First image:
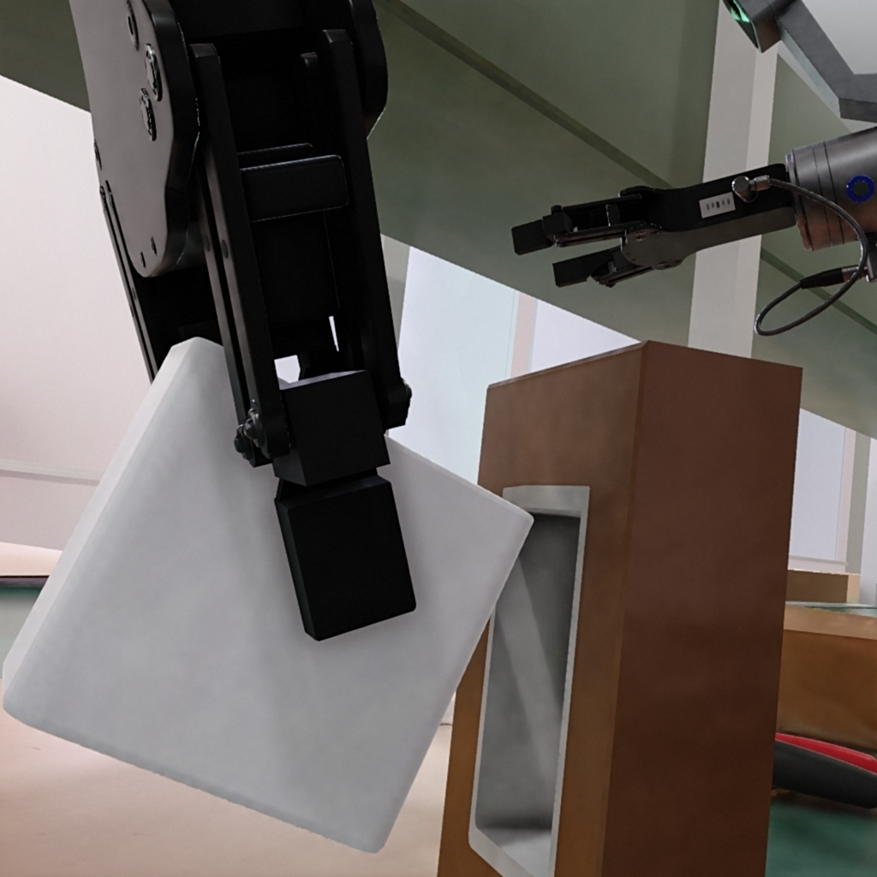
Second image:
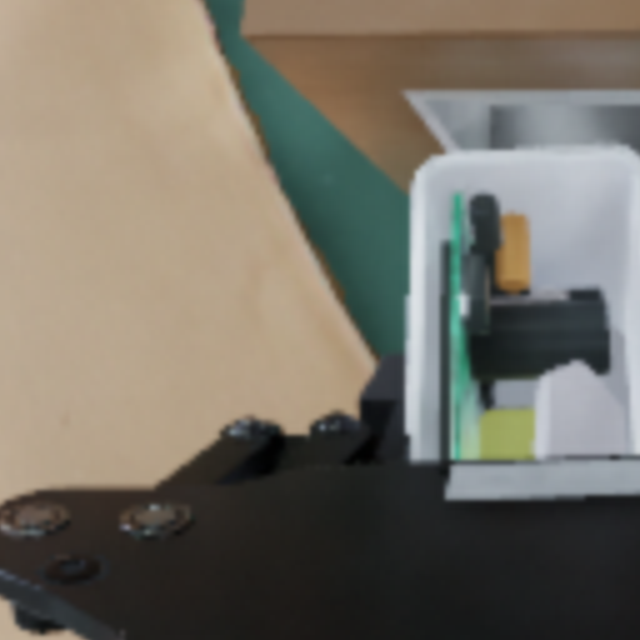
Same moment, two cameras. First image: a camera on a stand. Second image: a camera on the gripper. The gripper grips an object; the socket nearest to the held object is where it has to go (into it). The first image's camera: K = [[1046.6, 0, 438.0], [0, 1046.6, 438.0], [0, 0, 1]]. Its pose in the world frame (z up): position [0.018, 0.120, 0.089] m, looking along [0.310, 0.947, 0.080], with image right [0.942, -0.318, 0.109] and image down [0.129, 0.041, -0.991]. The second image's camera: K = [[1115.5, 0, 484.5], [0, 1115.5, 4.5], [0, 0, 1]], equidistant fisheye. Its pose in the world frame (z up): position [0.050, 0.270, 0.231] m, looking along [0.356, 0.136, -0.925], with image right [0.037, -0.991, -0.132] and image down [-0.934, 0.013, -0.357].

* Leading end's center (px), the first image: [432, 666]
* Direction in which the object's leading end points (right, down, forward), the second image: [-0.01, -0.76, 0.65]
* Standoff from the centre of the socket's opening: 15.3 mm
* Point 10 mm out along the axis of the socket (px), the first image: [467, 674]
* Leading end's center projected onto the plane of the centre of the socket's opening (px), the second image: [541, 149]
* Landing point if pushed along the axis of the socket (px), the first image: [518, 671]
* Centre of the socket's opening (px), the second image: [559, 150]
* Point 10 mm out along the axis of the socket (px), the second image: [557, 214]
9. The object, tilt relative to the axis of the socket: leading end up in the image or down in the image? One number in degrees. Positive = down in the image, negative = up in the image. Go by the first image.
18
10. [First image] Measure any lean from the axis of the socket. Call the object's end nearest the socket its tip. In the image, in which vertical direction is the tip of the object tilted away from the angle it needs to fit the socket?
Down
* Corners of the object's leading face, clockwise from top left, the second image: [424, 152], [633, 140], [625, 319], [466, 328]
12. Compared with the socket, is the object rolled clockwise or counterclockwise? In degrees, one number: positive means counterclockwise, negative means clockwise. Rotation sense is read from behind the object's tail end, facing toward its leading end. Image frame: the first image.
-3
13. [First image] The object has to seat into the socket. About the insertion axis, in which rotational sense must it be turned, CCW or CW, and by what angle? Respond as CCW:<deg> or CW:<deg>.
CCW:3
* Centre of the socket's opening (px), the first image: [524, 678]
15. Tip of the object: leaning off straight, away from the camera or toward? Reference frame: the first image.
Away
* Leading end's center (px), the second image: [538, 248]
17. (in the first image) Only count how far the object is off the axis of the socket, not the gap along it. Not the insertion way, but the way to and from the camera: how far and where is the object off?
2.5 mm too far from the camera
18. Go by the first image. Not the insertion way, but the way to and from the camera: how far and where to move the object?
2.5 mm closer to the camera
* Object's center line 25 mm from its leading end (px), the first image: [299, 605]
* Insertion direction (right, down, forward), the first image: [0.94, 0.13, 0.31]
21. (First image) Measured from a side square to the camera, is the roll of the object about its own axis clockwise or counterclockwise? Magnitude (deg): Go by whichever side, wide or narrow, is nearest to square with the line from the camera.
3° clockwise
